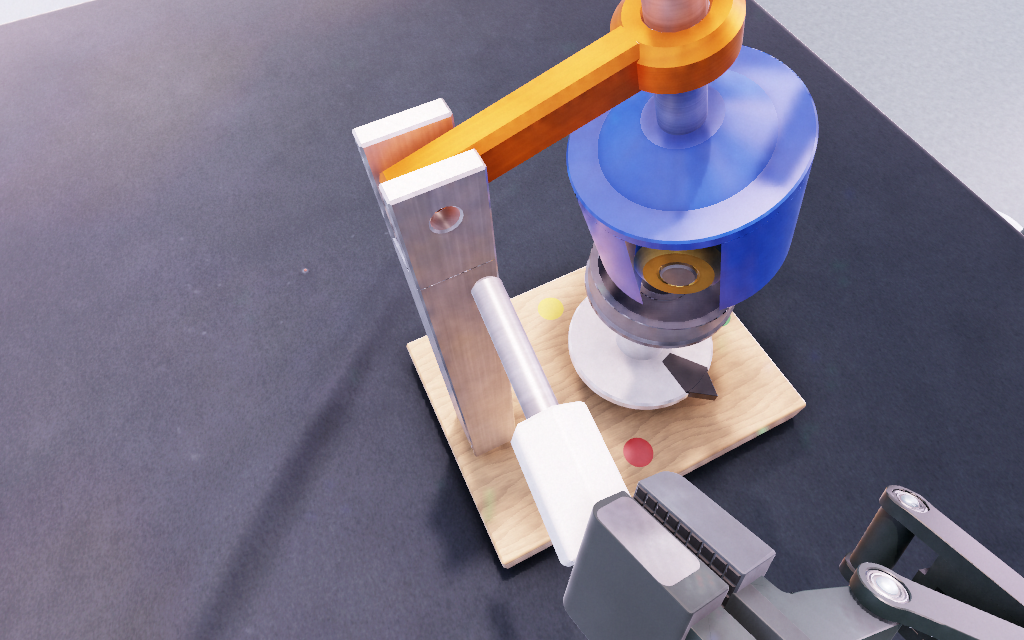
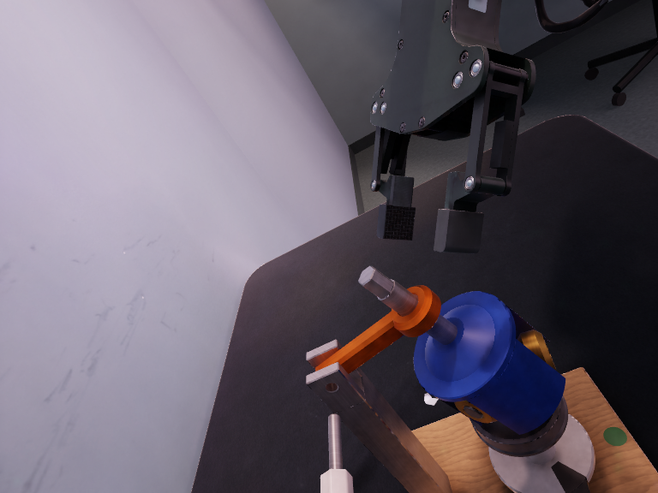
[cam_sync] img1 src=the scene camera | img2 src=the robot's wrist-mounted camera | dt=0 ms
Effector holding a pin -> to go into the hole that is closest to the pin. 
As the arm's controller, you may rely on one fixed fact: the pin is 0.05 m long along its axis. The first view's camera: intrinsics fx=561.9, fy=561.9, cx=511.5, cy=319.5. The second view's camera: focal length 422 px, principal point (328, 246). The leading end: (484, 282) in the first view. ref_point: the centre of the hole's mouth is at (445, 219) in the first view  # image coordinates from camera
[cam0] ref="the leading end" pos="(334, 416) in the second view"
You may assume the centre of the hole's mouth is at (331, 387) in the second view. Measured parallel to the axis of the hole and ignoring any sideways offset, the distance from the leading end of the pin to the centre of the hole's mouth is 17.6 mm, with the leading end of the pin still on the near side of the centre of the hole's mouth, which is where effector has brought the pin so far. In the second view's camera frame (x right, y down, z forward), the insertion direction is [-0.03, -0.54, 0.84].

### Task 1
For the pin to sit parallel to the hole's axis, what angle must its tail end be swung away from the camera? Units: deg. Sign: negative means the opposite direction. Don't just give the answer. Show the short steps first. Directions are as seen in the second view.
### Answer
Leading end at (334, 416)
30 mm back along its center line: (336, 479)
If it were straight, that would be at (337, 476)
The difference has a component of 3.5 px away from the camera
At about 1.26 px/mm, that's 3.5 / 1.26 = 2.8 mm
Its tail end leans asin(2.8 / 30) = 5° that way, so its leading end points toward the camera
Final answer: -5
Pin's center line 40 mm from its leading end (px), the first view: (576, 487)
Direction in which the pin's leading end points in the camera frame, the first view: [-0.38, -0.83, 0.40]
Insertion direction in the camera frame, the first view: [-0.43, -0.78, 0.46]
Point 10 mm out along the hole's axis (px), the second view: (332, 403)
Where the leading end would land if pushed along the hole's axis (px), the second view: (332, 386)
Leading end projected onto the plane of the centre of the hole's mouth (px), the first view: (449, 217)
